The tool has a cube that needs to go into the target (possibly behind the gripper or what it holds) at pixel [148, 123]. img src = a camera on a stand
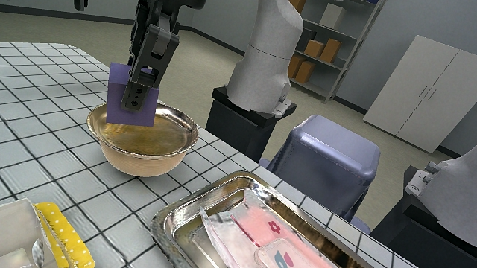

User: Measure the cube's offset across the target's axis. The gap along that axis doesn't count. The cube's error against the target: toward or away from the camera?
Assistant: Toward
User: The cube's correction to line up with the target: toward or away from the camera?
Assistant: Away
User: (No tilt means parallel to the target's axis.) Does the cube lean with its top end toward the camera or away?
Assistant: toward
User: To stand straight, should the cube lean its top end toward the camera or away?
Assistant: away
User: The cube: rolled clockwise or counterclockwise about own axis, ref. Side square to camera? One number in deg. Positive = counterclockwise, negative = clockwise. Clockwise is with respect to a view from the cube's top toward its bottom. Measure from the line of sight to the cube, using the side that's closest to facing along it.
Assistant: 3
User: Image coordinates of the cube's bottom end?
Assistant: (130, 113)
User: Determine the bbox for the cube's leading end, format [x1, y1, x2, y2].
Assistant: [105, 99, 153, 127]
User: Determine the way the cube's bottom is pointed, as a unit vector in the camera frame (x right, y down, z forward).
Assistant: [-0.33, 0.79, 0.52]
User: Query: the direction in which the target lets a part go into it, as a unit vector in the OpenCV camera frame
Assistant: [-0.30, 0.82, 0.48]
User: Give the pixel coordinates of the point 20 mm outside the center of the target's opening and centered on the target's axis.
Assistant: (150, 110)
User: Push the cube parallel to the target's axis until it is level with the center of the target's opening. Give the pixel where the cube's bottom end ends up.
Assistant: (129, 125)
